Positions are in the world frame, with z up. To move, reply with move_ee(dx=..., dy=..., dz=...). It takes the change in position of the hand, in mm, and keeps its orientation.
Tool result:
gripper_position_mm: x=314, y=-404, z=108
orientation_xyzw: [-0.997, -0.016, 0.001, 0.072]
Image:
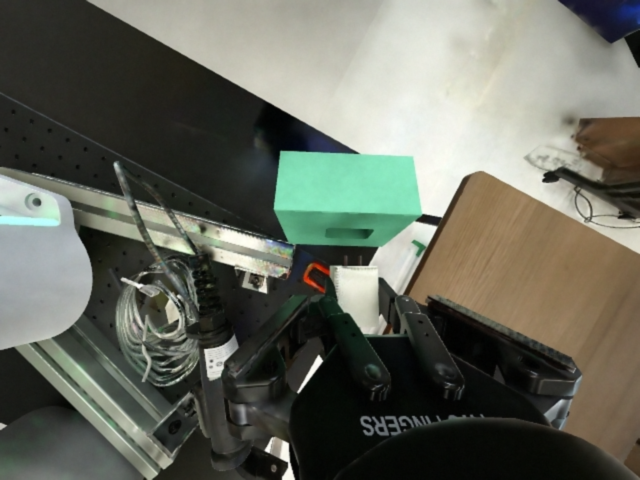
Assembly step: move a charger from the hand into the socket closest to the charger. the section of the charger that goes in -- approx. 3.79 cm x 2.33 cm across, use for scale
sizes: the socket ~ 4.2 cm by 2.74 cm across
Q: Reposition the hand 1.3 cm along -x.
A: move_ee(dx=-13, dy=0, dz=0)
